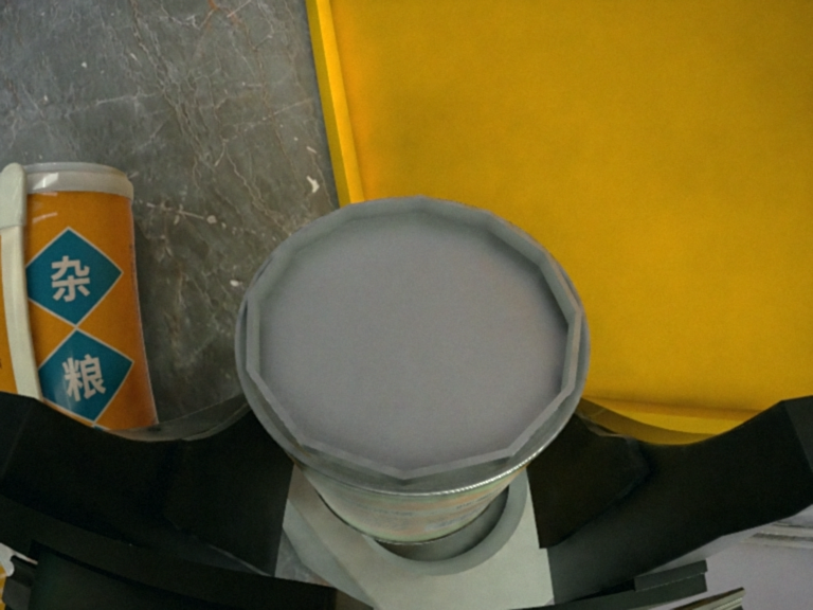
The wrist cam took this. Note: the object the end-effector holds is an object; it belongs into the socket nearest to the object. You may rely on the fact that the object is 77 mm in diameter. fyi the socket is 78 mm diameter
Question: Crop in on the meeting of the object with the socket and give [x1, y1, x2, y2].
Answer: [120, 200, 530, 610]
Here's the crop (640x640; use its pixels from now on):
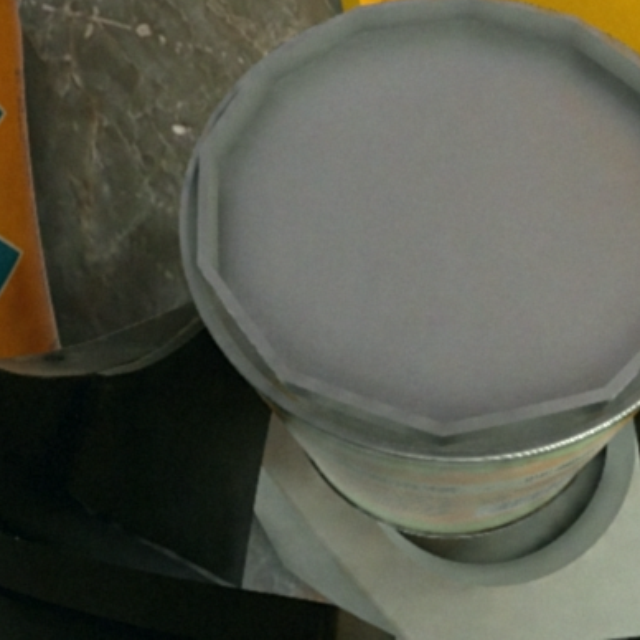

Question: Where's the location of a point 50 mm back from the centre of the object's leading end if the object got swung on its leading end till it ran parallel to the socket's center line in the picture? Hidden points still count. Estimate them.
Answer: (488,381)

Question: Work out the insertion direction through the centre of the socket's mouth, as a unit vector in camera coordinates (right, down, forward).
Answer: [-0.12, 0.31, 0.94]

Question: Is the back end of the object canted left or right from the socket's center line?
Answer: Left

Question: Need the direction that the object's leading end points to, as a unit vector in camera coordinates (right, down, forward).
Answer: [-0.01, 0.61, 0.79]

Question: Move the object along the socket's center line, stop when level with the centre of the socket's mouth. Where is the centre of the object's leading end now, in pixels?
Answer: (439,377)

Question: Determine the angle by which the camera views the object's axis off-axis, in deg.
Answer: 19°

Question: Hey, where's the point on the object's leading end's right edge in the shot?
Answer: (606,368)

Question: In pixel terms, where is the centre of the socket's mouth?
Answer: (503,453)

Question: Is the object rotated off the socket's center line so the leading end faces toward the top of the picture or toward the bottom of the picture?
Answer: Down

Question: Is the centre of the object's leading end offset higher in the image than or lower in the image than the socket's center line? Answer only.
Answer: Higher

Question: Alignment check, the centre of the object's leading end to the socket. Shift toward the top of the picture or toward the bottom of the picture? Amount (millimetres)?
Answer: Down, 21.6 mm
